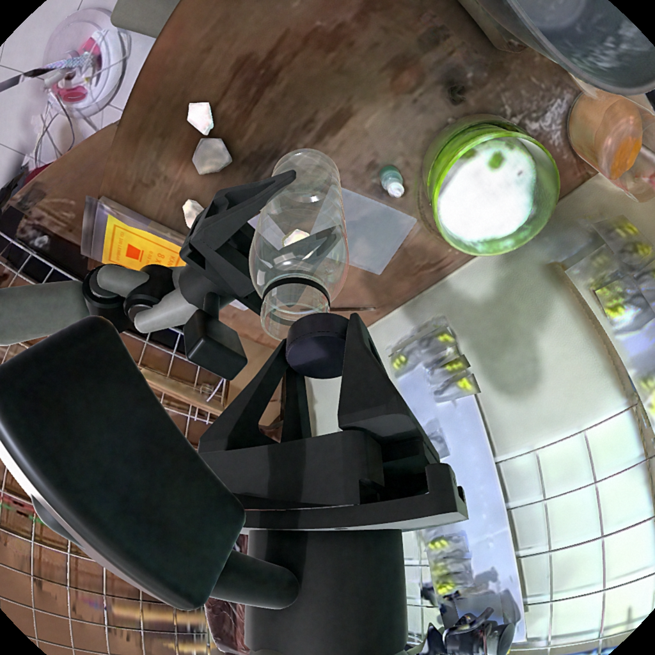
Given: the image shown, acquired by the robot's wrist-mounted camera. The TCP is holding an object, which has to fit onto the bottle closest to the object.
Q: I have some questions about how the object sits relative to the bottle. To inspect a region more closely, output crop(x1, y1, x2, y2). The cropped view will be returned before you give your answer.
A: crop(190, 250, 380, 440)
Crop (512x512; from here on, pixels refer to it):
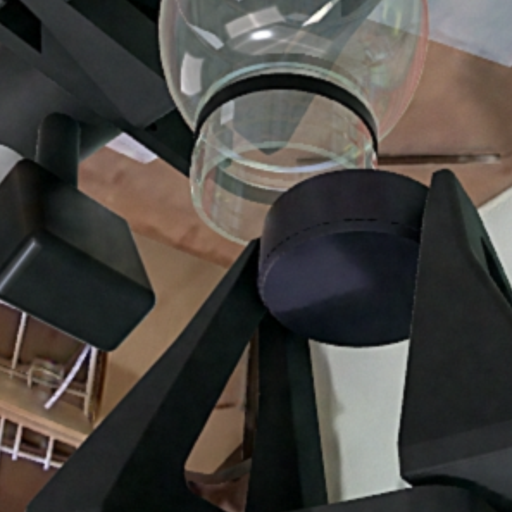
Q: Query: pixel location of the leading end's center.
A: (359, 238)
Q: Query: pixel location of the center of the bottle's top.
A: (282, 202)
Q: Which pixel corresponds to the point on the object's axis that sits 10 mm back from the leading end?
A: (359, 278)
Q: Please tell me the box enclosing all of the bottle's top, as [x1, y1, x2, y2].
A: [191, 142, 373, 251]
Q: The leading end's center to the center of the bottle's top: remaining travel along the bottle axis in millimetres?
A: 6.2 mm
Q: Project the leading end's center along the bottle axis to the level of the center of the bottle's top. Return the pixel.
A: (359, 212)
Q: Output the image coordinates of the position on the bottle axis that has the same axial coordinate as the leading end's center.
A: (280, 227)
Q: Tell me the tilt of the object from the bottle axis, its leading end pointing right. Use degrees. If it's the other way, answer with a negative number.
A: 0
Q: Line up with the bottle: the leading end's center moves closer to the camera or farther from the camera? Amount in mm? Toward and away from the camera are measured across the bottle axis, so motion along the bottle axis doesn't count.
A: 3.0 mm closer
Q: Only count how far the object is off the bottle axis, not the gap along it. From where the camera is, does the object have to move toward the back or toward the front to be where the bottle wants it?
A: front
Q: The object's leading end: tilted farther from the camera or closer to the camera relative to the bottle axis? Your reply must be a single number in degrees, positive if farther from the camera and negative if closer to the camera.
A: +7
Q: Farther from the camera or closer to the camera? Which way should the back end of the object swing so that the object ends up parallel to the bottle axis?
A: farther
